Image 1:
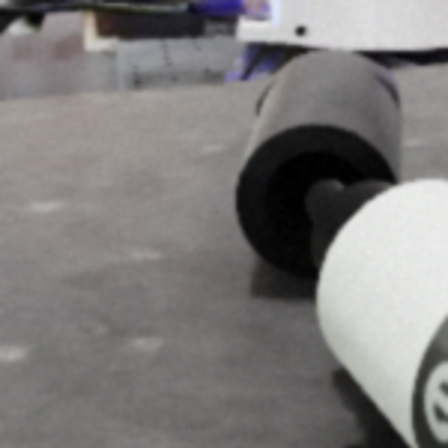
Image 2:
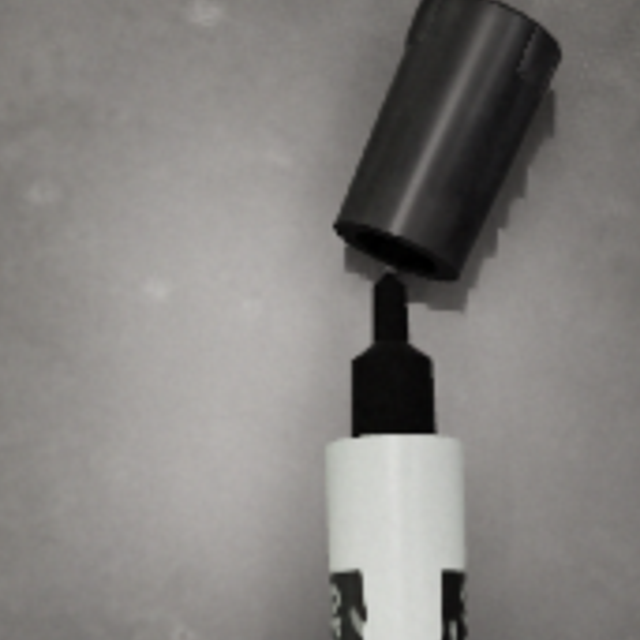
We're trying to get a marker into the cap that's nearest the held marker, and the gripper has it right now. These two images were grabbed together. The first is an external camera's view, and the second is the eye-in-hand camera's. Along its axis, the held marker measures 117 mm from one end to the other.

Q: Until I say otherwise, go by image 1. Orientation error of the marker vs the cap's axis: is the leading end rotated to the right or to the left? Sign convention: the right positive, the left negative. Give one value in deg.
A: -24
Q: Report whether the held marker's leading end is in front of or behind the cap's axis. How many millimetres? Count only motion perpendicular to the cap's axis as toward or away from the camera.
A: in front, 2.0 mm
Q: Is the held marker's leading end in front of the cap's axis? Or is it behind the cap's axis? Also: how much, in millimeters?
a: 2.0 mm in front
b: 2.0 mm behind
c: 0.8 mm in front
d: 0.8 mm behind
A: a
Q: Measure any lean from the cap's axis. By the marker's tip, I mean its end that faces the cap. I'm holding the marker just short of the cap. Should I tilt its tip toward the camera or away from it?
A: Toward the camera.
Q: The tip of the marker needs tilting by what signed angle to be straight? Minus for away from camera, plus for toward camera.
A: +5°
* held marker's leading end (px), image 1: (317, 193)
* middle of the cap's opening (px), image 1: (317, 203)
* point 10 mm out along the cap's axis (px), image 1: (310, 244)
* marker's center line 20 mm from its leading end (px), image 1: (411, 277)
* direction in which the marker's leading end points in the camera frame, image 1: [-0.37, -0.19, 0.91]
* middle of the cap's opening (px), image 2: (396, 252)
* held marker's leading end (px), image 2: (388, 270)
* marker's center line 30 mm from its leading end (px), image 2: (396, 522)
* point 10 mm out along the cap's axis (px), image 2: (363, 327)
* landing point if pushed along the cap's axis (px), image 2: (397, 248)
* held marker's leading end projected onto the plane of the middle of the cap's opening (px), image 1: (319, 183)
